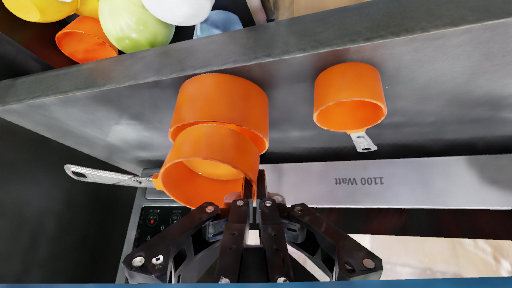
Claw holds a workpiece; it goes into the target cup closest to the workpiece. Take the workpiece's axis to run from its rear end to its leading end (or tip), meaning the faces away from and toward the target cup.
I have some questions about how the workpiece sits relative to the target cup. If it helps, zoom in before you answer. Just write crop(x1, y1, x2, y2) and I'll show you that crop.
crop(100, 30, 310, 240)
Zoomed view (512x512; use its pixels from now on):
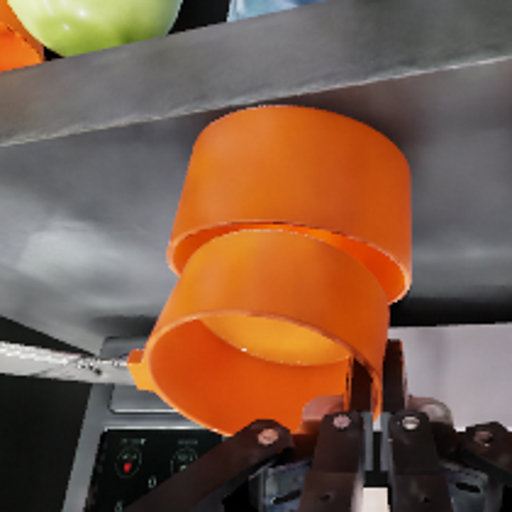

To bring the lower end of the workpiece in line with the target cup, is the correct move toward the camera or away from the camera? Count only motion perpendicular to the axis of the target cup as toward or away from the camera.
Away

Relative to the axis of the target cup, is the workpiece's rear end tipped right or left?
Left

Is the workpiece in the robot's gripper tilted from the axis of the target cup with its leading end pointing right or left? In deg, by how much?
Right, 6 degrees

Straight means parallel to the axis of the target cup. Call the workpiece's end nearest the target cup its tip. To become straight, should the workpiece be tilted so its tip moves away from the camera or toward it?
It should be tilted so its tip moves toward the camera.

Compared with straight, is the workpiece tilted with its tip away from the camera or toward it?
It's tilted with its tip away from the camera.

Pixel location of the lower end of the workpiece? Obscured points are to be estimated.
(286, 302)

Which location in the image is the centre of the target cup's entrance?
(290, 276)

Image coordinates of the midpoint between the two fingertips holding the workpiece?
(377, 362)

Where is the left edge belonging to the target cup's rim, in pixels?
(172, 262)

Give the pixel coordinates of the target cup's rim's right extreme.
(403, 290)

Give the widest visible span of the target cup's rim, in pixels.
232 px

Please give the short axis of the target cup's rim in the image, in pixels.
87 px

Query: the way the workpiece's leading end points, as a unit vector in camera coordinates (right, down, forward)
[0.10, -0.74, 0.67]

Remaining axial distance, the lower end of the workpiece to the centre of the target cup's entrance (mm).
15.6 mm

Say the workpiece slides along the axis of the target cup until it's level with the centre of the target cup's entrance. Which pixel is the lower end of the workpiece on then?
(291, 260)

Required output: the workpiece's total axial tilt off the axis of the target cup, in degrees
20 degrees
